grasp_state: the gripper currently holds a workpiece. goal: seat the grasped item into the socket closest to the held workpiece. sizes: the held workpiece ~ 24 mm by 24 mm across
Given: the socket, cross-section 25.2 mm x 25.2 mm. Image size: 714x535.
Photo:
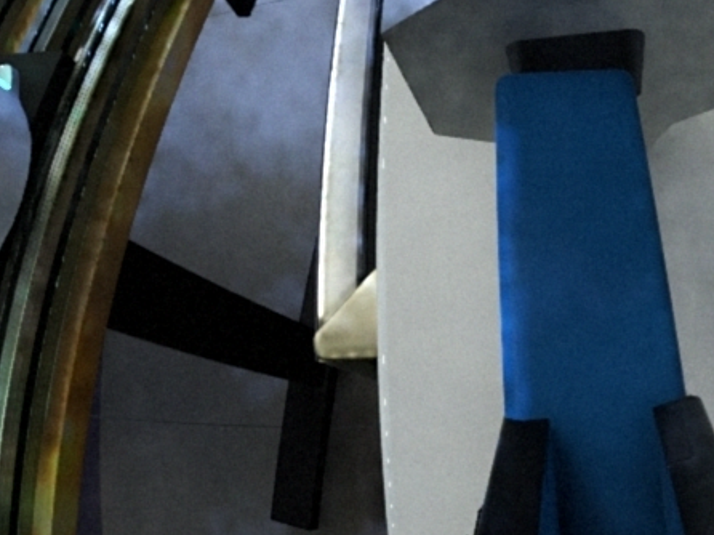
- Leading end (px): (562, 109)
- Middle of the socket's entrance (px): (578, 72)
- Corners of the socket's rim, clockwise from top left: (503, 42), (645, 27), (640, 98), (521, 111)
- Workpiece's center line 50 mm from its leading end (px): (588, 375)
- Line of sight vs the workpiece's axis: 51°

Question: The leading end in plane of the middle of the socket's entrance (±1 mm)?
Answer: No
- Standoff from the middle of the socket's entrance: 8.1 mm
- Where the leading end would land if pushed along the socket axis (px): (559, 73)

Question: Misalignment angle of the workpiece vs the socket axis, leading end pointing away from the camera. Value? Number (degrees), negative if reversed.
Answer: 10

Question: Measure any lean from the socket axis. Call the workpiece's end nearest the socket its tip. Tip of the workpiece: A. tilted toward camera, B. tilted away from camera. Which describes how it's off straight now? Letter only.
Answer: B

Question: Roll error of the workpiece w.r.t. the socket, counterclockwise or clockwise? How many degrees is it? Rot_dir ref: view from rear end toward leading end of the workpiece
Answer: Clockwise, 6°

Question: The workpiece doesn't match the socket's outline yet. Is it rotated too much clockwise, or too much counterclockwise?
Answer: It's rotated too much clockwise.

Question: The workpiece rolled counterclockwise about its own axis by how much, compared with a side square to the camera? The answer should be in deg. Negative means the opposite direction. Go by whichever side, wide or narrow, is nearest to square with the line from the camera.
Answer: -4

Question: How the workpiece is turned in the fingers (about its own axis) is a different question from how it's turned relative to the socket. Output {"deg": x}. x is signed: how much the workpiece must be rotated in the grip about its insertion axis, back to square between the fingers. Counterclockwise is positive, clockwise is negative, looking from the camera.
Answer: {"deg": 6}

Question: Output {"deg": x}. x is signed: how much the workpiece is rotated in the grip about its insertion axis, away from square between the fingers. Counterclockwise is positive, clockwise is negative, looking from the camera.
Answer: {"deg": -6}
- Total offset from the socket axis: 3.6 mm
